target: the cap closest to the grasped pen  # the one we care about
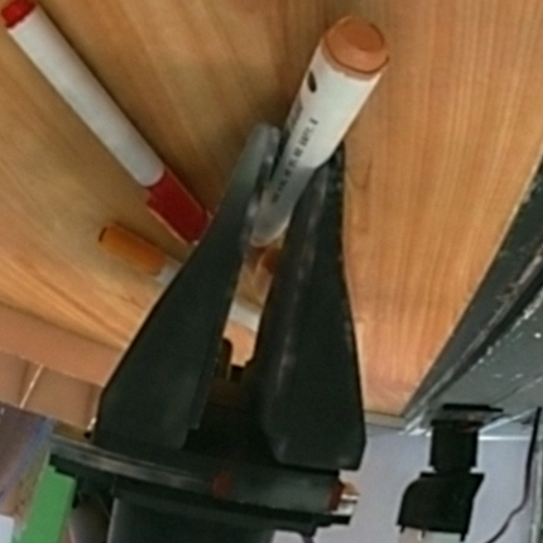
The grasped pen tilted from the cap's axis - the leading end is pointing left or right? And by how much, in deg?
4.6° left
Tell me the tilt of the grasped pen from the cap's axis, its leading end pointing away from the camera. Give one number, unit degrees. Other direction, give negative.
5.9
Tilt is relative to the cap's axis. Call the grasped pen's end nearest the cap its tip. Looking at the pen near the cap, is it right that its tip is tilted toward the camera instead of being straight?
No
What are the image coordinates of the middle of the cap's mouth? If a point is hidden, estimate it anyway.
(275, 261)
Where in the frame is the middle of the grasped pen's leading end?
(254, 245)
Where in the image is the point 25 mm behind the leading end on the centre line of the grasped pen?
(266, 222)
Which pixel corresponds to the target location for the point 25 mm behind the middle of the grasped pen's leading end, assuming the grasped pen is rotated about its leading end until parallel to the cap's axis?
(262, 214)
